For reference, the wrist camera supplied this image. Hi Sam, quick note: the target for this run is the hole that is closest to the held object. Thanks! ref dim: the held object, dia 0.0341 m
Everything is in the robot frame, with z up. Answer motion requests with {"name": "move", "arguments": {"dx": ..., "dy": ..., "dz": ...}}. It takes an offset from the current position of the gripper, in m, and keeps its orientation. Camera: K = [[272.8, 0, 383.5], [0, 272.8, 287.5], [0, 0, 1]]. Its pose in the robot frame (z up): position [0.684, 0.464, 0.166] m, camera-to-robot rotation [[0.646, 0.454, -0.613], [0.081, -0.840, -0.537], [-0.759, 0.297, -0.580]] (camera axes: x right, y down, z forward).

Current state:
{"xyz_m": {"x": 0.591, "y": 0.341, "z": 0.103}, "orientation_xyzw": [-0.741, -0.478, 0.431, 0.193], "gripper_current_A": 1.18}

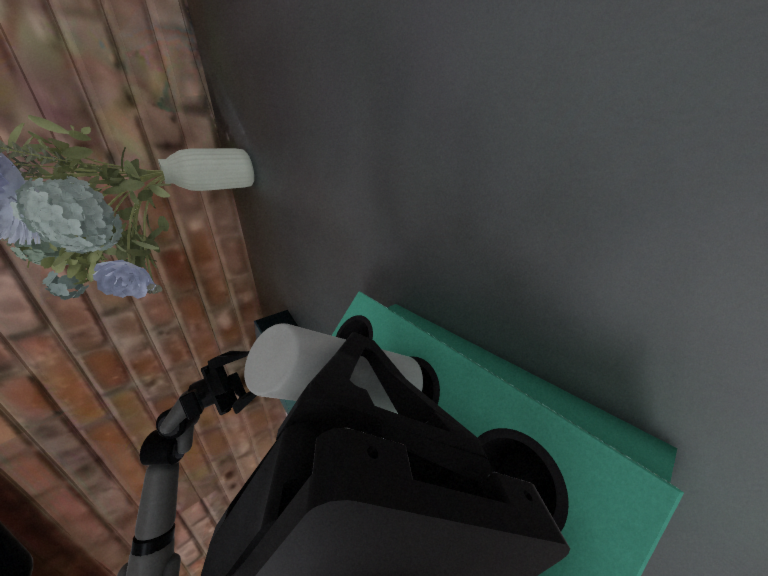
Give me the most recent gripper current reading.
1.18 A
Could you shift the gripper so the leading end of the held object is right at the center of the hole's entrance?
{"name": "move", "arguments": {"dx": 0.003, "dy": -0.005, "dz": -0.002}}
